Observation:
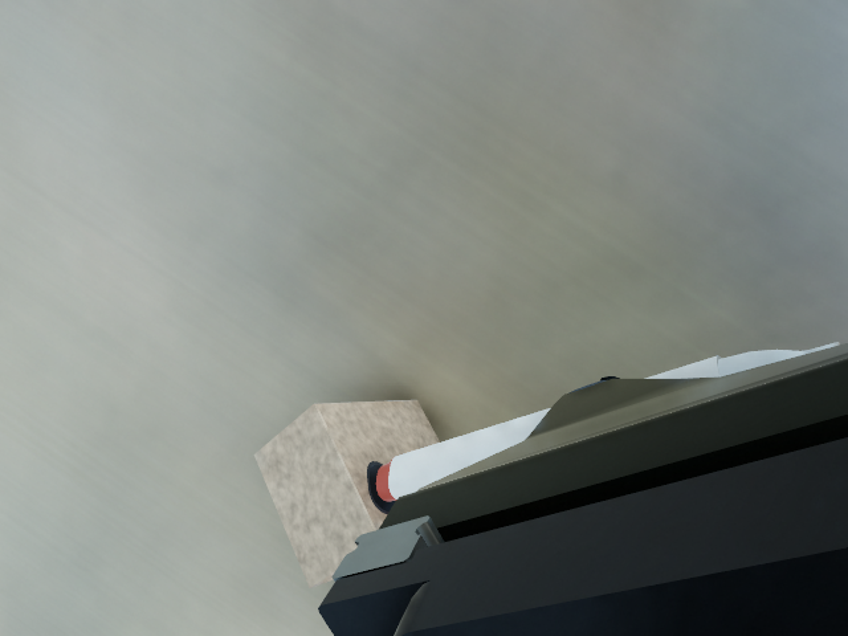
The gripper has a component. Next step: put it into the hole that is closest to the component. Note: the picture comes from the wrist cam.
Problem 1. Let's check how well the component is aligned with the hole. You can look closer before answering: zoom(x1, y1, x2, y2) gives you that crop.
zoom(290, 290, 570, 570)
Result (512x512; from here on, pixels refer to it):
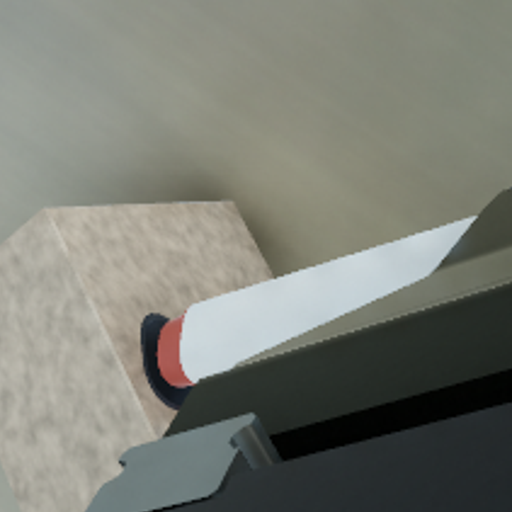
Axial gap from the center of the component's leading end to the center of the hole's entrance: 0.0051 m
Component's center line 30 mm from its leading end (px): (335, 311)
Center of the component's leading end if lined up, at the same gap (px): (199, 348)
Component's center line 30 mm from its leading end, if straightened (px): (320, 251)

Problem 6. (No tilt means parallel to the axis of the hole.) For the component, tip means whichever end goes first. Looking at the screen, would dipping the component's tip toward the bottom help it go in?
Yes

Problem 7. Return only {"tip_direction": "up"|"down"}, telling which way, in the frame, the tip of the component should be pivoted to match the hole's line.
{"tip_direction": "down"}
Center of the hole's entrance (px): (177, 365)
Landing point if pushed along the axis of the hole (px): (153, 372)

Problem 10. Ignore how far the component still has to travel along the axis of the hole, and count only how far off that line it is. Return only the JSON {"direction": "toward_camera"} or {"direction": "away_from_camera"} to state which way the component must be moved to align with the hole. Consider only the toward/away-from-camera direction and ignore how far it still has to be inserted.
{"direction": "away_from_camera"}

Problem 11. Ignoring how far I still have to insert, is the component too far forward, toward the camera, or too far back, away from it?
It's too far forward.

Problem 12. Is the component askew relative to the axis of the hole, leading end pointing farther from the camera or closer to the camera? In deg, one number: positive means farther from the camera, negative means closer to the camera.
9
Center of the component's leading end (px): (176, 356)
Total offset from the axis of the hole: 0.0063 m
